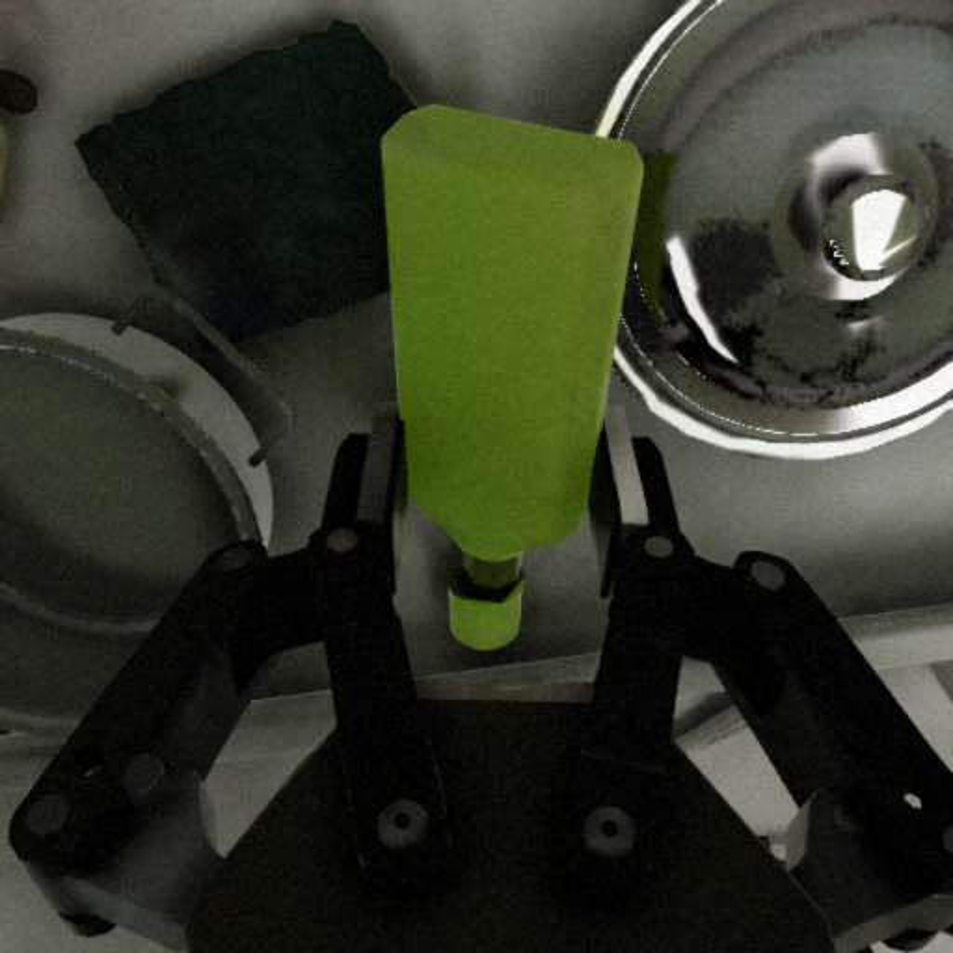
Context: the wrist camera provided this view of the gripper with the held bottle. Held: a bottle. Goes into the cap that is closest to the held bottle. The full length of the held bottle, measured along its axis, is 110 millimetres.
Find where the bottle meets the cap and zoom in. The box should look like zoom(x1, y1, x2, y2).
zoom(380, 380, 630, 630)
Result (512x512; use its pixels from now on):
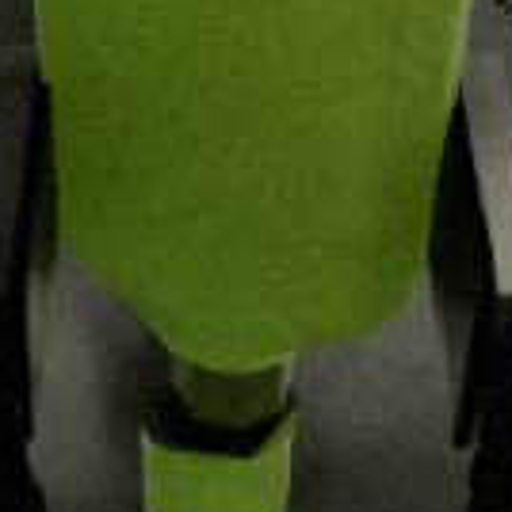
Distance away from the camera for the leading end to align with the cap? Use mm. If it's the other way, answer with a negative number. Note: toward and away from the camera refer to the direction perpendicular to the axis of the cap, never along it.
-0.4
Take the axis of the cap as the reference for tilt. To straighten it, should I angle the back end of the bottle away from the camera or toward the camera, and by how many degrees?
Away from the camera, 11 degrees
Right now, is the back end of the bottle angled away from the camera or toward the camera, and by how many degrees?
Toward the camera, 11 degrees
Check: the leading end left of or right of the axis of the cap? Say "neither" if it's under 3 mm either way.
neither
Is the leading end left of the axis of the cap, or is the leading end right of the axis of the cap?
right
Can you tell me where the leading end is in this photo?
[231, 379]
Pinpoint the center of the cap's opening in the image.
[217, 408]
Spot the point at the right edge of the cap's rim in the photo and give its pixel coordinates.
[283, 409]
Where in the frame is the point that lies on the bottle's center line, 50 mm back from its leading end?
[244, 81]
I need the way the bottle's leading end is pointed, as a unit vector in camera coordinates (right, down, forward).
[-0.01, 0.68, 0.73]
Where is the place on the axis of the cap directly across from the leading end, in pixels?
[217, 382]
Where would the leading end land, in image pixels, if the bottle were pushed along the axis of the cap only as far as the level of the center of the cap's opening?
[230, 406]
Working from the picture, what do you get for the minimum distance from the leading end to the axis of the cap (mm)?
1.7 mm
